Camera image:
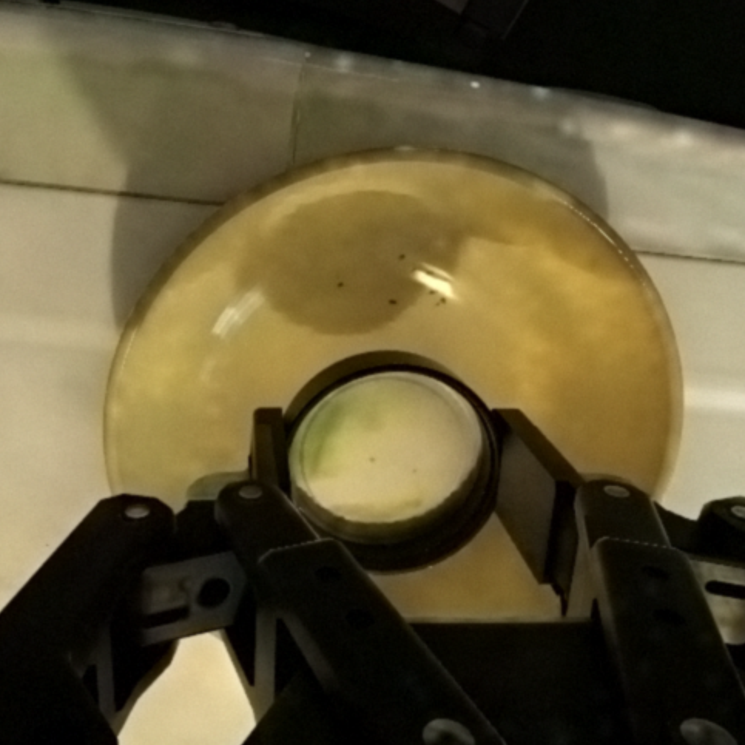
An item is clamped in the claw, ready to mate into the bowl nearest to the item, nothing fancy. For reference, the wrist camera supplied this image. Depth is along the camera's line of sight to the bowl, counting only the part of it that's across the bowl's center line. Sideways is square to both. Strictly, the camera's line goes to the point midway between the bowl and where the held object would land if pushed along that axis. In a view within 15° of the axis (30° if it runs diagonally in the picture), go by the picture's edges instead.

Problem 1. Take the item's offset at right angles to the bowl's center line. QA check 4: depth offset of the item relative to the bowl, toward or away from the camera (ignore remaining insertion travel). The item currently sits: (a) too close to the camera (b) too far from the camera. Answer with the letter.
a
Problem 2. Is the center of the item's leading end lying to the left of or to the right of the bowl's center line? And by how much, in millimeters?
left, 3.2 mm
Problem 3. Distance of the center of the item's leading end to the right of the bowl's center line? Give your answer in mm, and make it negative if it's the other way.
-3.2
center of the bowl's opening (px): (392, 445)
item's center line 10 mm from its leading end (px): (389, 469)
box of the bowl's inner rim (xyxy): [116, 160, 670, 676]
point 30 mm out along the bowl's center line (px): (419, 503)
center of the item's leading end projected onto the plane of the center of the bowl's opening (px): (374, 434)
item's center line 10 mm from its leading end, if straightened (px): (388, 470)
